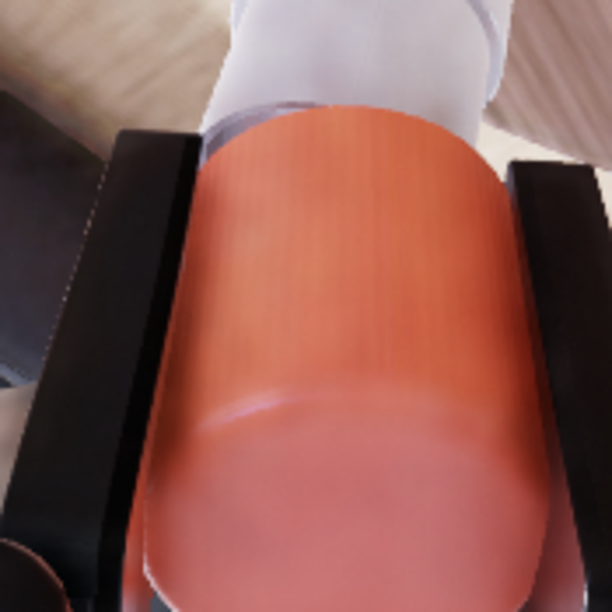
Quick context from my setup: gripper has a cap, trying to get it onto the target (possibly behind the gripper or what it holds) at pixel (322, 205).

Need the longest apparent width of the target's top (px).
286

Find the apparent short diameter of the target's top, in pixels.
187

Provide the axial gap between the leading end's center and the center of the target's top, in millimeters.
4.7

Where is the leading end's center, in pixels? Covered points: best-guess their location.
[346, 238]

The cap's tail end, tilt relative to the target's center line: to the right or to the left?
right

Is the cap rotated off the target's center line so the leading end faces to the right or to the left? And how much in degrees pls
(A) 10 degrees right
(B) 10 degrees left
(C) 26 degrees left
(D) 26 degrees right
B

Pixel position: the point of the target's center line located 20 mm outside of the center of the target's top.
[263, 430]

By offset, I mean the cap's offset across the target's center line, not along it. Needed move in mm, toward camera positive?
-2.8 mm

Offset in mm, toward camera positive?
2.8 mm

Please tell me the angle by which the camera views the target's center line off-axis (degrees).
51

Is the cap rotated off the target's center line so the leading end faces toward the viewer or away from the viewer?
away

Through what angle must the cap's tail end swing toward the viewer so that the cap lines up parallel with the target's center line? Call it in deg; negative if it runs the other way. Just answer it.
-9

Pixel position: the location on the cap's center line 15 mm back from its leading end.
[347, 401]
